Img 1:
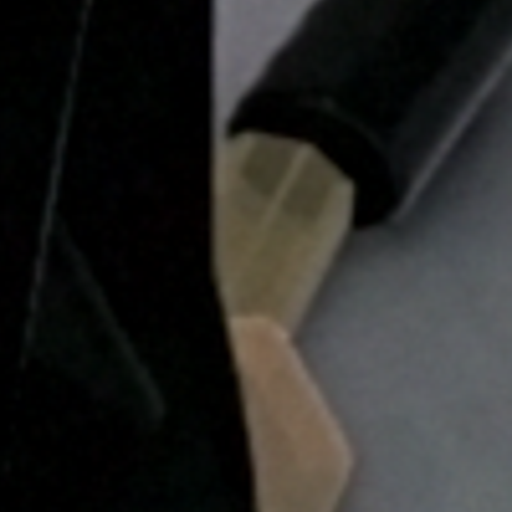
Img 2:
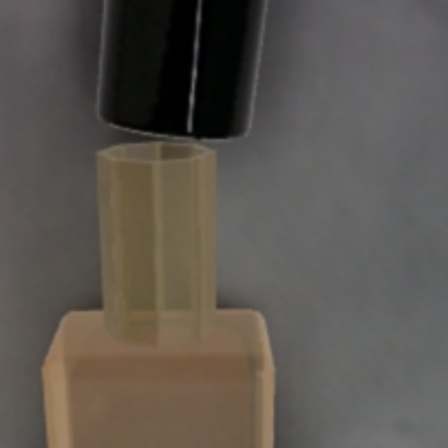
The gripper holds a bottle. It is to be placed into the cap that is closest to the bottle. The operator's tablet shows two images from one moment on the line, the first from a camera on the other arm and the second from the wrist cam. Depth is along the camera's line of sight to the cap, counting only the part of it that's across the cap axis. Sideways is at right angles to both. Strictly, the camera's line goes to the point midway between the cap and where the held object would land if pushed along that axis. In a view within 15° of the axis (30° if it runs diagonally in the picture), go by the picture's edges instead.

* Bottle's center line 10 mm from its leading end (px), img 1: [240, 258]
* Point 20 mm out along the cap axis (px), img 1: [216, 307]
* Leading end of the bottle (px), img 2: [156, 151]
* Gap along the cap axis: 3.7 mm
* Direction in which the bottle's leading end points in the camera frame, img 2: [-0.01, -0.94, -0.35]
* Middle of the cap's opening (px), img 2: [173, 126]
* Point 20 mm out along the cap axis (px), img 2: [159, 263]
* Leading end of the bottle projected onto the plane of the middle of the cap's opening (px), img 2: [158, 125]
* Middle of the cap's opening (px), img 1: [313, 165]
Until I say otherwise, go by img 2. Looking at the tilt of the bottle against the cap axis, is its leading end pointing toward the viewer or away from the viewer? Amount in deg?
0°
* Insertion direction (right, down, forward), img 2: [0.11, -0.93, -0.34]
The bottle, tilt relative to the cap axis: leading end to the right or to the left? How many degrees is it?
Left, 7°
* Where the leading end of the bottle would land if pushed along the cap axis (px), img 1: [295, 163]
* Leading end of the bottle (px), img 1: [278, 188]
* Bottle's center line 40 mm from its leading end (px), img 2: [162, 409]
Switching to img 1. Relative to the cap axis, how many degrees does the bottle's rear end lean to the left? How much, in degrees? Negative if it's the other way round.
-5
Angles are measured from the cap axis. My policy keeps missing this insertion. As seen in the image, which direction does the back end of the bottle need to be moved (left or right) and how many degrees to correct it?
Left, 5 degrees
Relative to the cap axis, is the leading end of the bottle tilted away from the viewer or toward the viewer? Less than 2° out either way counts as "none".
Away
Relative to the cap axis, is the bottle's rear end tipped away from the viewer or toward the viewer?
Toward
